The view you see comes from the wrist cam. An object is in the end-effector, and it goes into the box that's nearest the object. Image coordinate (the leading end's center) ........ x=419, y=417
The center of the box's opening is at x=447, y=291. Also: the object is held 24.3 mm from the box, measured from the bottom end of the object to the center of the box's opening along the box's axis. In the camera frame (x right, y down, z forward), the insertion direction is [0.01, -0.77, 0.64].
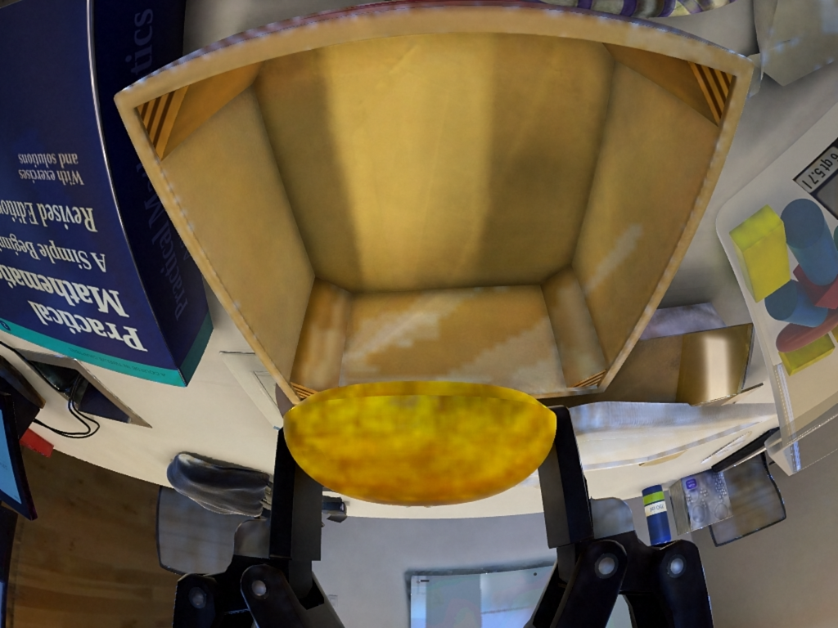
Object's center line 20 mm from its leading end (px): x=419, y=491
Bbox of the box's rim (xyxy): [131, 75, 737, 401]
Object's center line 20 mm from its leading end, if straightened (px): x=419, y=489
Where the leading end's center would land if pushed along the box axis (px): x=420, y=343
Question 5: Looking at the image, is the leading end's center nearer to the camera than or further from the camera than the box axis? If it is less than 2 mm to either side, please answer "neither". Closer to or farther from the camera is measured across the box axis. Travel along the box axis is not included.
Further
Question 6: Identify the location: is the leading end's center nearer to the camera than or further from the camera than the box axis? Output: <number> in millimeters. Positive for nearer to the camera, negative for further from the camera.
-23.0
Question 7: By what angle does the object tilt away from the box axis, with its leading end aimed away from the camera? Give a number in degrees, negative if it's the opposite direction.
-11
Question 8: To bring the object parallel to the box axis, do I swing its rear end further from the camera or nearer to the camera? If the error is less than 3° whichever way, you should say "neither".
Nearer
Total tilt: 11°
